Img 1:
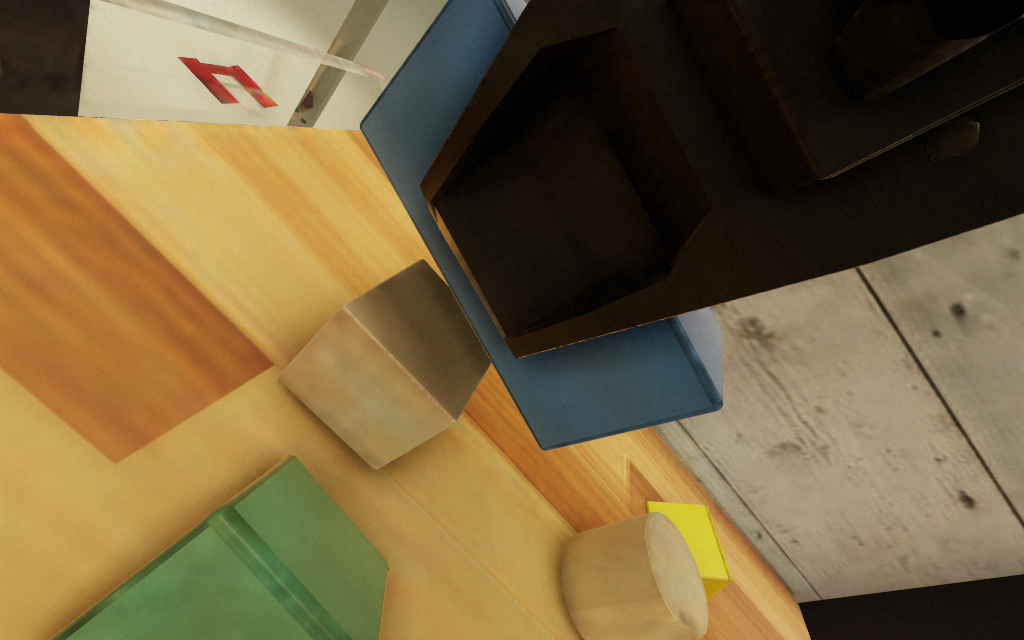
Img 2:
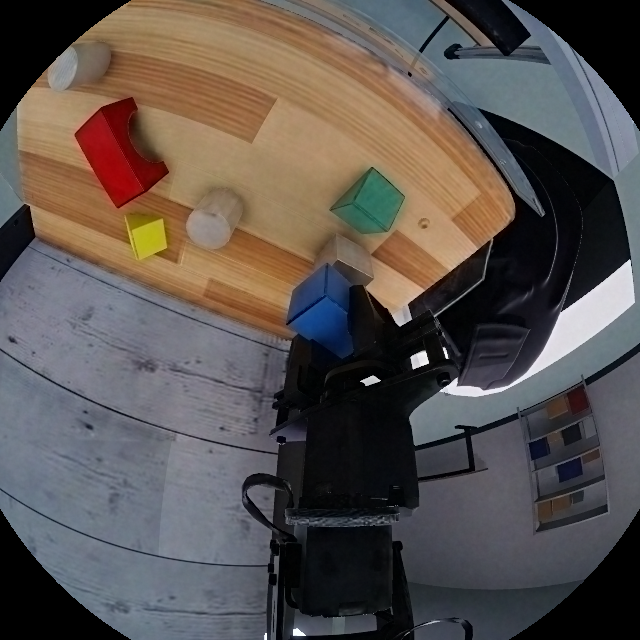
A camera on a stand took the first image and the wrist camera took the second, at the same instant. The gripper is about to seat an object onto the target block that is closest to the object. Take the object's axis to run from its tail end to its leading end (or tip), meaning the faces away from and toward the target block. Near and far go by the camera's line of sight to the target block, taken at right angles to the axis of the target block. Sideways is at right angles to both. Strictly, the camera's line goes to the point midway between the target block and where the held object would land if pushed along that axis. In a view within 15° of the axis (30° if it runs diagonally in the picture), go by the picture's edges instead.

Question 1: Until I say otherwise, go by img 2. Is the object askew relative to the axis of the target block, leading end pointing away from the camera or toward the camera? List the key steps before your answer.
Leading end at [344, 306]
20 mm back along its center line: [345, 329]
If it were straight, that would be at [345, 333]
The difference has a component of 3.0 px toward the camera
At about 1.01 px/mm, that's 3.0 / 1.01 = 3.0 mm
Its tail end leans asin(3.0 / 20) = 9° that way, so its leading end points away from the camera
So: Away
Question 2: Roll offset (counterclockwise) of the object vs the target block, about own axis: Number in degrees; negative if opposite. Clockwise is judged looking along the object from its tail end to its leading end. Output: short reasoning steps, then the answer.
Across its leading end, its midline runs from [327, 317] to [362, 293]
Matched to the target block, that would run from [331, 319] to [358, 290]
So it's rolled about 13° clockwise
So: -13
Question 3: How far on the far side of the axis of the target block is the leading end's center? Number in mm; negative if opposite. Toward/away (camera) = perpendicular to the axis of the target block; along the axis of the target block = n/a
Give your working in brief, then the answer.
Img 2: leading end at [344, 306], target block at [343, 283]
Img 1: leading end at [495, 275], target block at [438, 329]
Let g be the gap along the axis, d the offset away from img 2's camera, and s the offset to the right in img 2
s ≈ 0.1 mm
In img 2 it looks 13.9 mm out along the axis: 0.7 g + 0.71 d = 13.9
In img 1 it looks -1.2 mm across the axis (down is positive): -0.67 d - 0.75 s = -1.2
Solving: g = 18.2 mm, d = 1.7 mm
So: 1.7
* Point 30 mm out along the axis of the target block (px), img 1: [544, 243]
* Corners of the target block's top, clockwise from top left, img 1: [339, 304], [423, 255], [504, 345], [458, 425]
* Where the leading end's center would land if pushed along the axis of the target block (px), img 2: [343, 285]
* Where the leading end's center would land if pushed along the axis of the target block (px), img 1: [437, 322]
